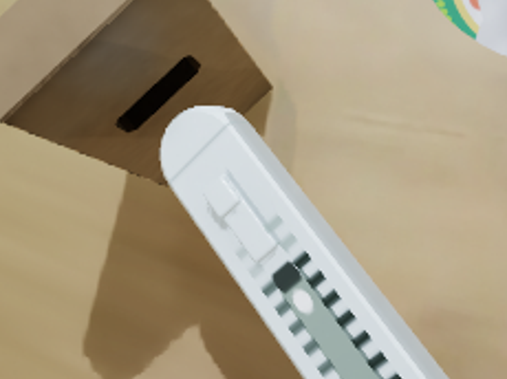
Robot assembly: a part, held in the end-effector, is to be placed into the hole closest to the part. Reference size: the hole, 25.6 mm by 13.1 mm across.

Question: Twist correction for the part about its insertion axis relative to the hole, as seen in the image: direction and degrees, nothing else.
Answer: clockwise 18°
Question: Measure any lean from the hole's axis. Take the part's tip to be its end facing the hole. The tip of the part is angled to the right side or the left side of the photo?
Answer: It is angled to the right side.
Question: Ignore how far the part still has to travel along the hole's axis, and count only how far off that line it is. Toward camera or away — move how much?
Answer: 4.9 mm away from the camera.
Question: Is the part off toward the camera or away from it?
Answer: toward
